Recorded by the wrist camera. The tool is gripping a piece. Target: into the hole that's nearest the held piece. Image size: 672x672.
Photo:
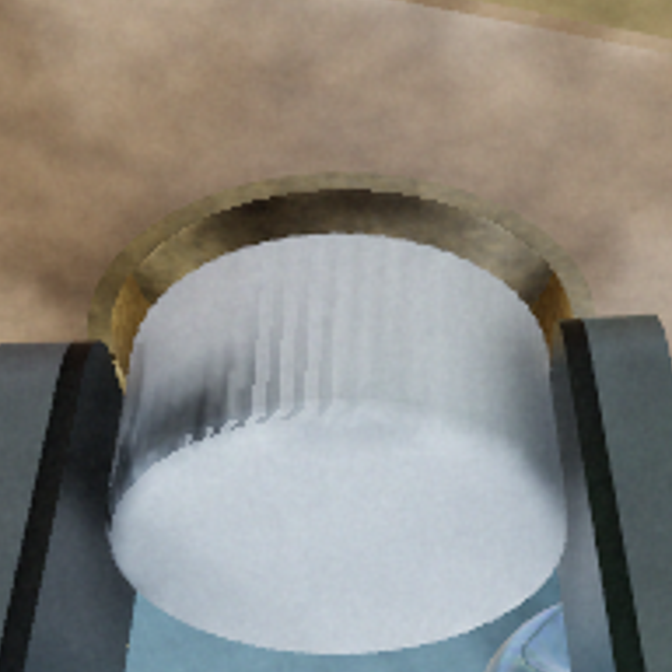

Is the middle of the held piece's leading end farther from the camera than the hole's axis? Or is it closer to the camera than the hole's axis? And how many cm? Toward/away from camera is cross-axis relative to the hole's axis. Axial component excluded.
Closer, 0.37 cm
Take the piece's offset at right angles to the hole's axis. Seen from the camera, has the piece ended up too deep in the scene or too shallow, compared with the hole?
Too shallow
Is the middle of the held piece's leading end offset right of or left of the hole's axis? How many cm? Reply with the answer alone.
Left, 0.02 cm
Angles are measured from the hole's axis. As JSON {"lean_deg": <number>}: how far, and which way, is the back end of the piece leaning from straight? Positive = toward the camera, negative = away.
{"lean_deg": 2}
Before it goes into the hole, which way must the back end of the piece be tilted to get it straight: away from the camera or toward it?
The back end must be tilted 2° away from the camera.
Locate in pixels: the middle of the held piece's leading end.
[341, 361]
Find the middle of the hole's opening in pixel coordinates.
[343, 346]
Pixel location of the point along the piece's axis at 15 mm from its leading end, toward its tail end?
[338, 539]
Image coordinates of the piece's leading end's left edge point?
[134, 361]
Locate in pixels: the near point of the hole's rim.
[344, 189]
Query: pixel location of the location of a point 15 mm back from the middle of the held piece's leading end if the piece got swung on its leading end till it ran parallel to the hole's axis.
[340, 543]
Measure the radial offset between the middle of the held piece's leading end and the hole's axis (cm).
0.37 cm
